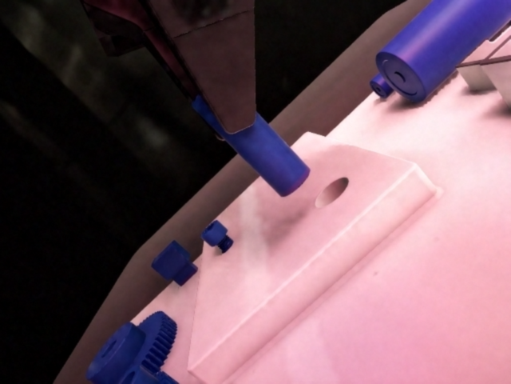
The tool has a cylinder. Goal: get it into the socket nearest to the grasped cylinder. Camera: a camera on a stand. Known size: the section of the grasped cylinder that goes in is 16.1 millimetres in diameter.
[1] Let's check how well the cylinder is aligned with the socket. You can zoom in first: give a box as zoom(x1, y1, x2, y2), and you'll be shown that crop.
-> zoom(210, 100, 370, 260)
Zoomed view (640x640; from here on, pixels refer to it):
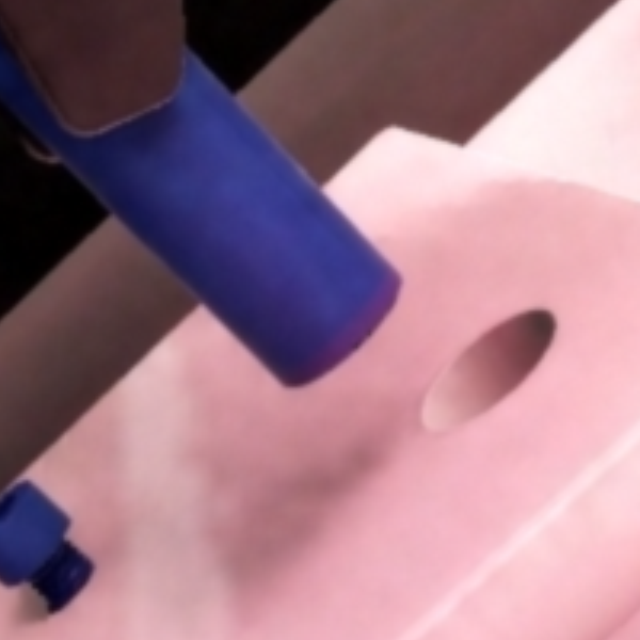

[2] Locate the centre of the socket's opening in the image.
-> [486, 368]

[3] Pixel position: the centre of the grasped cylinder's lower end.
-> [344, 333]

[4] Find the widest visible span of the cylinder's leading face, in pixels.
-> 162 px

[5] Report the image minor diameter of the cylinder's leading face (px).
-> 43 px

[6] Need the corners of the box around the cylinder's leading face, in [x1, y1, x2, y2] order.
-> [284, 275, 405, 392]

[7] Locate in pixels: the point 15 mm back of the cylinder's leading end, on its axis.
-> [240, 225]

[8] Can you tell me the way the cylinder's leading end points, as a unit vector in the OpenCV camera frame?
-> [0.70, 0.69, 0.20]

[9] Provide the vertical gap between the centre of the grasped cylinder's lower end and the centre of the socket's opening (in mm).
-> 14 mm

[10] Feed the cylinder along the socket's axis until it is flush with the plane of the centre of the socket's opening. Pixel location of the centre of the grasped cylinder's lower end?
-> [435, 429]

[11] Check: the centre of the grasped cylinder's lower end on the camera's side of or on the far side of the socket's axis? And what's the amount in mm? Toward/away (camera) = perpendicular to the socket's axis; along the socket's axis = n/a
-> camera's side, 3 mm
